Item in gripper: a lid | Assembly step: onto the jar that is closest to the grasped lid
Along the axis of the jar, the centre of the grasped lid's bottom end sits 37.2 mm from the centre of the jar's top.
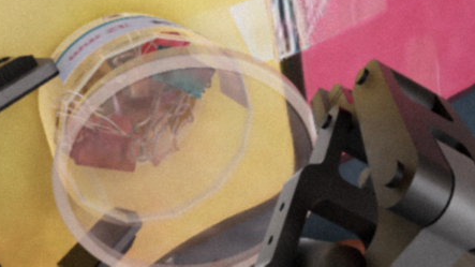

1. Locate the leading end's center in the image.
(196,166)
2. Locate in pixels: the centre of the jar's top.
(166,132)
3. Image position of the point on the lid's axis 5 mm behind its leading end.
(197,173)
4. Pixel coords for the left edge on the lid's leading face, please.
(59,177)
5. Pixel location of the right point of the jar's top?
(252,111)
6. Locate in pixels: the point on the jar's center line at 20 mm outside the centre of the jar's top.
(183,149)
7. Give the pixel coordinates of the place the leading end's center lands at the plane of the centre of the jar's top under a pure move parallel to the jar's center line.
(165,132)
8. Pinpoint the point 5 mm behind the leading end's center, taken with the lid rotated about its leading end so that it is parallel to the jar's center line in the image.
(202,171)
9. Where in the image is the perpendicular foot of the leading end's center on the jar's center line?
(199,166)
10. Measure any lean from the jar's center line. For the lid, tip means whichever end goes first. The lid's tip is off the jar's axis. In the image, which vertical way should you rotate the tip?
Down
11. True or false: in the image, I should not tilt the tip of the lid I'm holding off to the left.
False
